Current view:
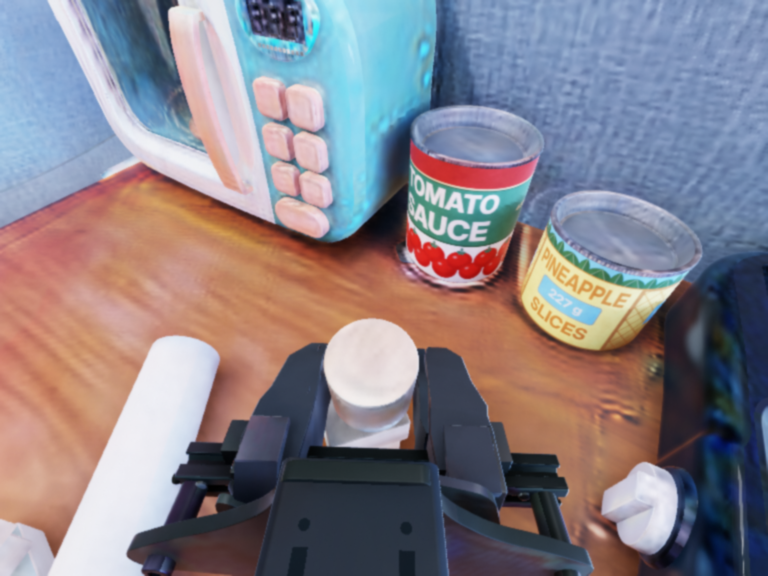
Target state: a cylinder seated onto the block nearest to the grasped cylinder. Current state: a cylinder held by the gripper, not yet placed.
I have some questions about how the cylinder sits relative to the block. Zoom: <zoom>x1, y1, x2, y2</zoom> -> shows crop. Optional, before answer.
<zoom>280, 300, 490, 510</zoom>
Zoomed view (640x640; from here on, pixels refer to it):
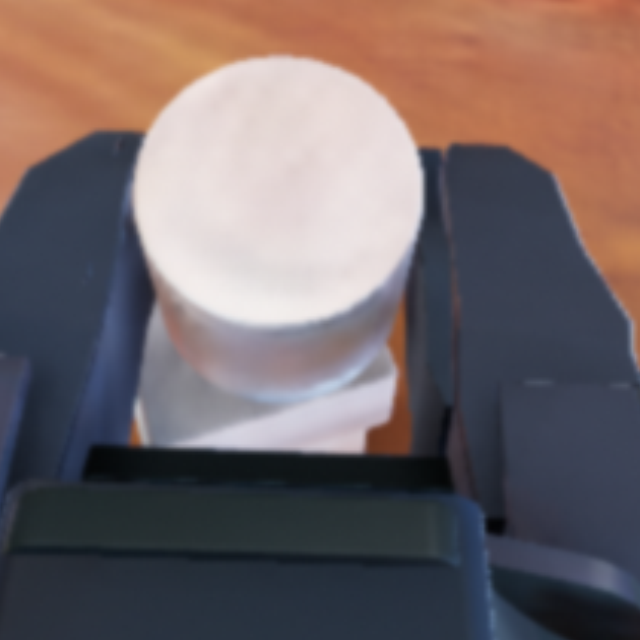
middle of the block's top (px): [245, 304]
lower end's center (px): [280, 278]
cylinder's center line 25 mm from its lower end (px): [279, 198]
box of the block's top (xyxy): [100, 177, 402, 455]
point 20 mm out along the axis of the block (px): [241, 223]
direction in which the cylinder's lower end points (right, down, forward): [-0.02, 0.56, 0.83]
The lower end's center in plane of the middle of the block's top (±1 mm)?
no
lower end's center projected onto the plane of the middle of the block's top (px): [280, 306]
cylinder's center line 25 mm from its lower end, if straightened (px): [280, 166]
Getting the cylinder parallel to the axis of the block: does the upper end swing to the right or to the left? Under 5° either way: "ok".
ok
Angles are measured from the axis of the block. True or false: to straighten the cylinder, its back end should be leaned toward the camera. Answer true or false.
false
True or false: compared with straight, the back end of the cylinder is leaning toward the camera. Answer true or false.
true
